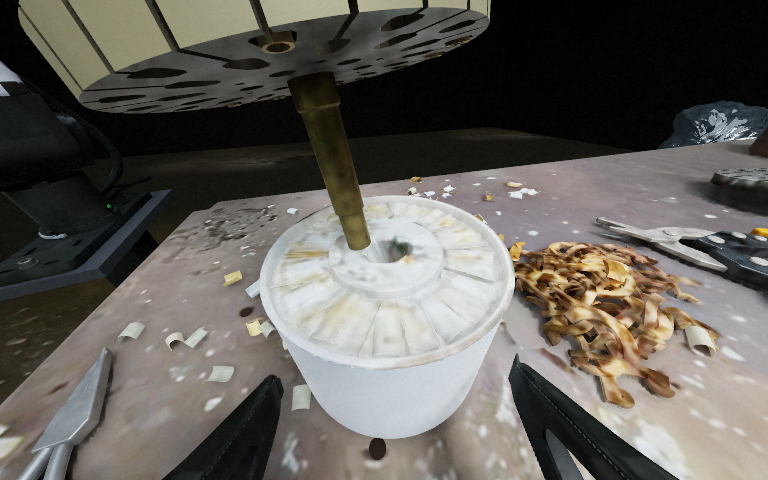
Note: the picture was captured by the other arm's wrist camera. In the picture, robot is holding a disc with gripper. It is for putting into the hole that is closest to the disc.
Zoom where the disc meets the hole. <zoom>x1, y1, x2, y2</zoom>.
<zoom>270, 150, 430, 310</zoom>
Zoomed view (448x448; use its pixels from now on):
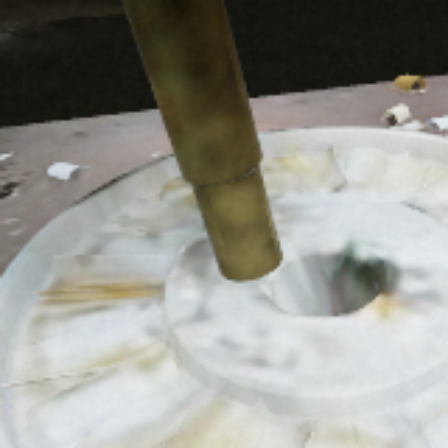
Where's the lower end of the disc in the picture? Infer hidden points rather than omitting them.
[251, 263]
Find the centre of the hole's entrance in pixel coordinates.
[323, 274]
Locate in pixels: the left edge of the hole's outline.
[261, 279]
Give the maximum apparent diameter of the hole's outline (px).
124 px
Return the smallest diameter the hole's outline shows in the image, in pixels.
77 px
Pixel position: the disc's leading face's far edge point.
[252, 246]
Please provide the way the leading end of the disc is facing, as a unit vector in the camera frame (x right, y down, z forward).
[0.19, 0.83, 0.52]
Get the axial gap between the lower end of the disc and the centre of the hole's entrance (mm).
3.2 mm
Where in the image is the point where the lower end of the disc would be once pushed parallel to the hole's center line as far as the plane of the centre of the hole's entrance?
[253, 276]
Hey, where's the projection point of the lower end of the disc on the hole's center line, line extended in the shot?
[322, 261]
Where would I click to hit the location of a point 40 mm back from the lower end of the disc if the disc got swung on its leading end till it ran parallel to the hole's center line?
[226, 70]
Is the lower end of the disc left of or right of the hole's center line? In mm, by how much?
left, 14.2 mm
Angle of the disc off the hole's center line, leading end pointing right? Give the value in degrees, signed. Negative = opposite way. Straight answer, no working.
8
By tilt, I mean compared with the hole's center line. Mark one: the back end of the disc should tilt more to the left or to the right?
right
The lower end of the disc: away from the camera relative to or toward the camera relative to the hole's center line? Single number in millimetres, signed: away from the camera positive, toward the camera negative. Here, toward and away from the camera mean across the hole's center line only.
1.4
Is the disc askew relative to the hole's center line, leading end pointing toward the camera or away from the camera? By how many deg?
toward, 5°
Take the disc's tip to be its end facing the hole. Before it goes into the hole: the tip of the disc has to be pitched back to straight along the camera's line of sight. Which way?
Away from the lens
